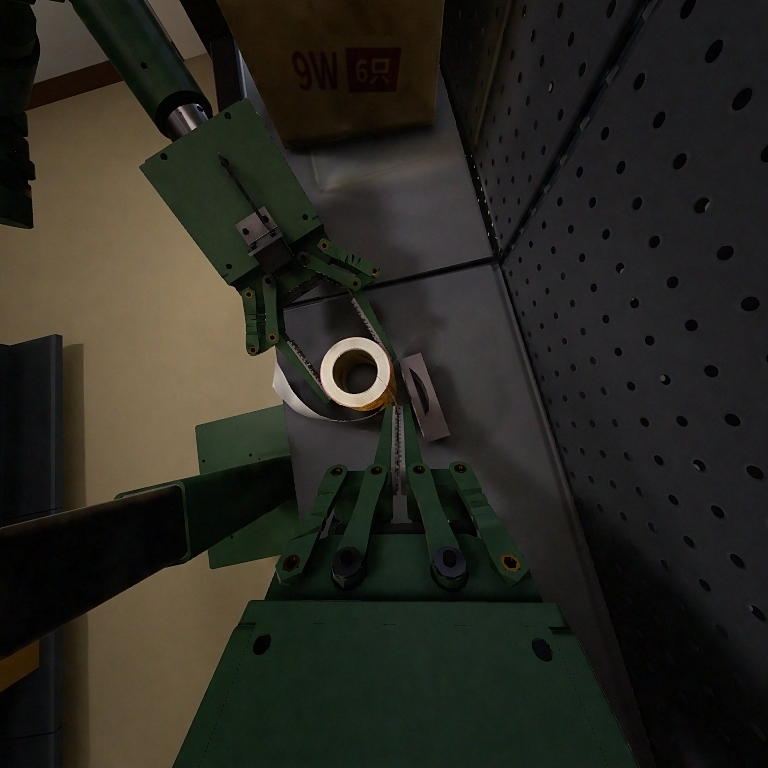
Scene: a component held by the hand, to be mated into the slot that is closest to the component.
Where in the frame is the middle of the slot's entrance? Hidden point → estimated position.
(422, 391)
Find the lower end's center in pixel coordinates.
(393, 406)
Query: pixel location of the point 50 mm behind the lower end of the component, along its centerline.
(391, 406)
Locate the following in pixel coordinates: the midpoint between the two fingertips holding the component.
(398, 419)
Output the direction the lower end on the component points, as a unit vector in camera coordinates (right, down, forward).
[0.07, 0.08, 0.99]
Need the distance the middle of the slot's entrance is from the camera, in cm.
26.4 cm
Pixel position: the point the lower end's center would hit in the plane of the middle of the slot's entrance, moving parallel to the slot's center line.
(394, 407)
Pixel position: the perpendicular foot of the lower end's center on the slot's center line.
(422, 388)
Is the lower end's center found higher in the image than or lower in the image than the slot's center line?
Lower
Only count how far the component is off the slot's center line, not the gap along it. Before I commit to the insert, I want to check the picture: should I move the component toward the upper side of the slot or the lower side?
Move it toward the upper side in the picture.
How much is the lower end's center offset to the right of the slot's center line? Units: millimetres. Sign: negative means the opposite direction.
-26
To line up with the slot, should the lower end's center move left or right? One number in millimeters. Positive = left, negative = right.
-26
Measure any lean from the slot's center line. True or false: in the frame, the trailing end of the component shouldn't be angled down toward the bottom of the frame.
True
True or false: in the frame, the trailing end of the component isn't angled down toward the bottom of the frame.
False
